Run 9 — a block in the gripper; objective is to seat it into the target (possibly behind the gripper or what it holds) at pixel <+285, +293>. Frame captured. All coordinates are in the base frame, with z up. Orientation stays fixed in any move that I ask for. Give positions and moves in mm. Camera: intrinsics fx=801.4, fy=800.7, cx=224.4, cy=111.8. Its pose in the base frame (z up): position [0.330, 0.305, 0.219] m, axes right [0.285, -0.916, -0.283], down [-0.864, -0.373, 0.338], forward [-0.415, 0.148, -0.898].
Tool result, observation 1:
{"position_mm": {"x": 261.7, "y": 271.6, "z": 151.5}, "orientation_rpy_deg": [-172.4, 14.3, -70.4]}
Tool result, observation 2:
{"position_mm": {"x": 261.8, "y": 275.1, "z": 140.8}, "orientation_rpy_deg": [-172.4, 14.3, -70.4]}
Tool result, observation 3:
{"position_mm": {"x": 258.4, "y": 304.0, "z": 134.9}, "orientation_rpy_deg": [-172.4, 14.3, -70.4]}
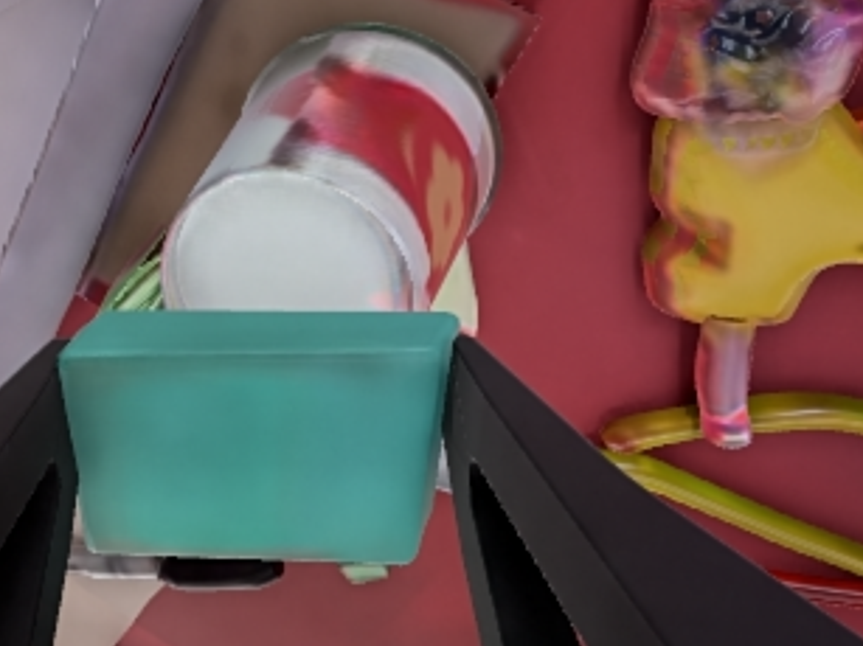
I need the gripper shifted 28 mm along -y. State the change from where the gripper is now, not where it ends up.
{"x": 0.0, "y": -28.0, "z": 0.0}
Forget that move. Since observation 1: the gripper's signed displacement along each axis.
{"x": -3.3, "y": 32.4, "z": -16.6}
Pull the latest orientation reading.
[-172.4, 14.3, -70.4]
